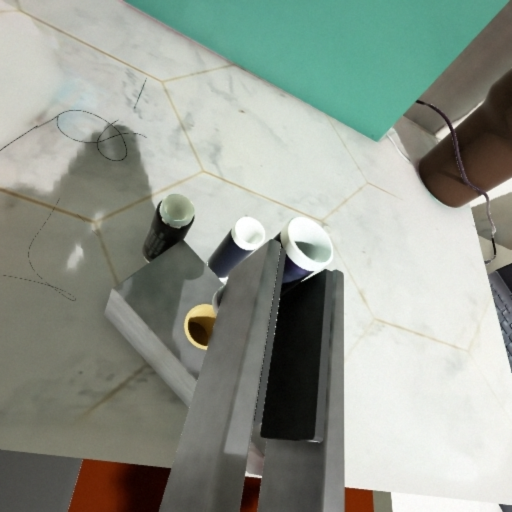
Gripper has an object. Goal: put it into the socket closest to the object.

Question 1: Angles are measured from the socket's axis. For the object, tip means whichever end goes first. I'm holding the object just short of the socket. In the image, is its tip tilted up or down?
Down
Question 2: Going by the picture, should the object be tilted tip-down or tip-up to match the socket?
tip-up
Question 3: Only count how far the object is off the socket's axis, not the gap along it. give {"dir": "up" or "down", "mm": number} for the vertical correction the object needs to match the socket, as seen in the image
{"dir": "down", "mm": 1.1}
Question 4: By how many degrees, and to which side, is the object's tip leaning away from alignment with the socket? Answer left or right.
5 degrees, left
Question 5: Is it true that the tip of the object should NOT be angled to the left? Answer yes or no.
yes
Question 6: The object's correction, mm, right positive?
-1.3 mm
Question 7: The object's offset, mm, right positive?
1.3 mm
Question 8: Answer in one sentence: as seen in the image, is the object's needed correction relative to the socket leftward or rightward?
Its needed correction is leftward.
